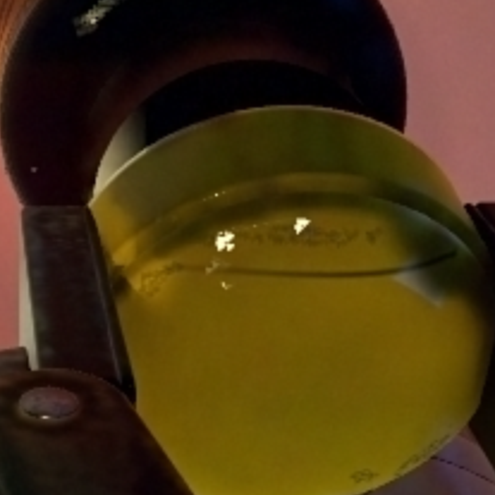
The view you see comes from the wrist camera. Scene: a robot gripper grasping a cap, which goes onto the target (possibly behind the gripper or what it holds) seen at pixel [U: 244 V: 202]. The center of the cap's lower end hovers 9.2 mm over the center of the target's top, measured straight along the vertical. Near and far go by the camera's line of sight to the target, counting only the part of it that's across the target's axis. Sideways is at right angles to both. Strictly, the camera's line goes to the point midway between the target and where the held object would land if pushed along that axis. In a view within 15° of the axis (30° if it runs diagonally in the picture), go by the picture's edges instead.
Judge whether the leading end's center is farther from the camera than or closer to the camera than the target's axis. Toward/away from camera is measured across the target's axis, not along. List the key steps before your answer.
Leading end at (264, 267), target at (244, 202)
Gap along the axis ≈ 9.2 mm
Pushed straight on, it lands at (247, 228)
Its miss has a component of 24.8 px farther from the camera
Scale that way ≈ 8.66 px/mm
Offset = 24.8 / 8.66 = 2.9 mm
Final answer: Farther
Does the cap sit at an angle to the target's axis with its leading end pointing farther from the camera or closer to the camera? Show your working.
Leading end at (264, 267)
10 mm back along its center line: (284, 338)
If it were straight, that would be at (286, 314)
The difference has a component of 23.1 px farther from the camera
At about 9.36 px/mm, that's 23.1 / 9.36 = 2.5 mm
Its tail end leans asin(2.5 / 10) = 14° that way, so its leading end points closer to the camera
Final answer: Closer
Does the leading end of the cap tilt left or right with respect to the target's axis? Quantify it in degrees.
Right, 6°
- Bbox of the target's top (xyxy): [93, 59, 394, 338]
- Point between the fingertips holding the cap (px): (267, 293)
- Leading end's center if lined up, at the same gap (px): (261, 240)
